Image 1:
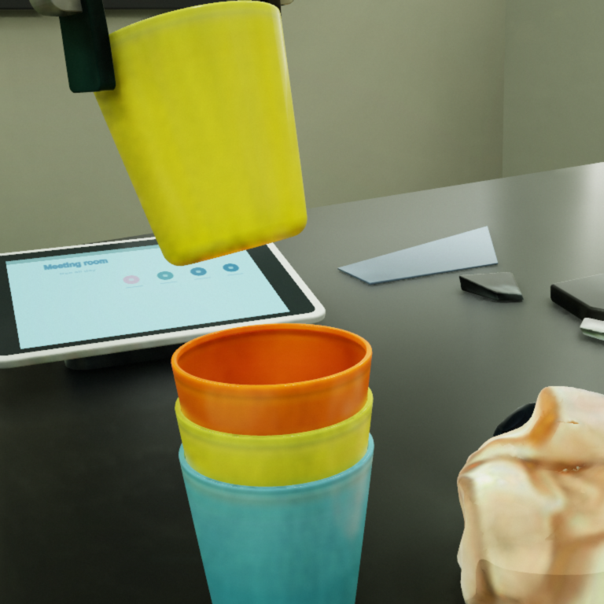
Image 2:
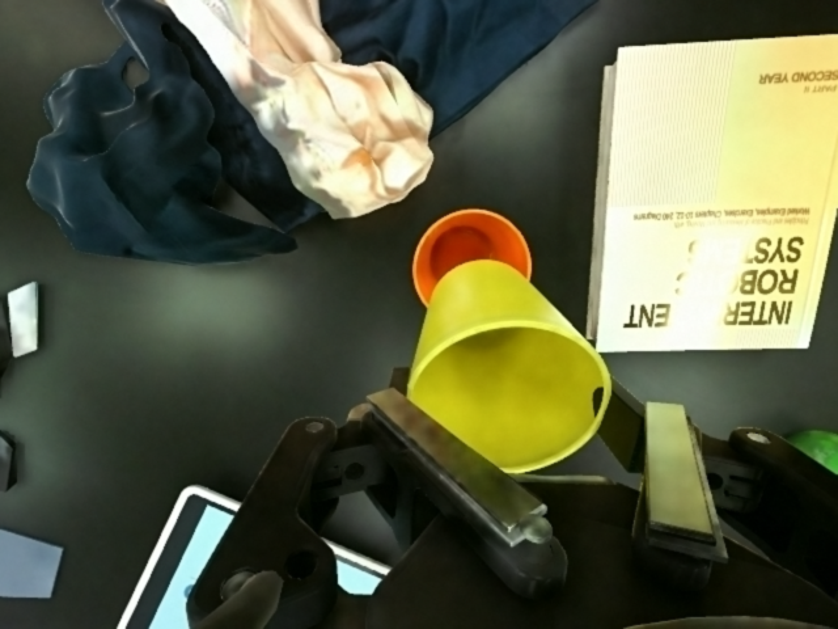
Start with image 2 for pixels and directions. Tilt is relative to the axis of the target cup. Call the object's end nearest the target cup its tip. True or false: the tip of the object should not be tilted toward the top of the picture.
True
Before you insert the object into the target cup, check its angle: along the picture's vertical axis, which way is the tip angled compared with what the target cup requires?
Up
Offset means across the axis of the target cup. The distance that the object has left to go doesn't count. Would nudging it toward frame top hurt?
No
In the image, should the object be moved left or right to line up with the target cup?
Left
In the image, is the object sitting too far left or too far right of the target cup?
Right
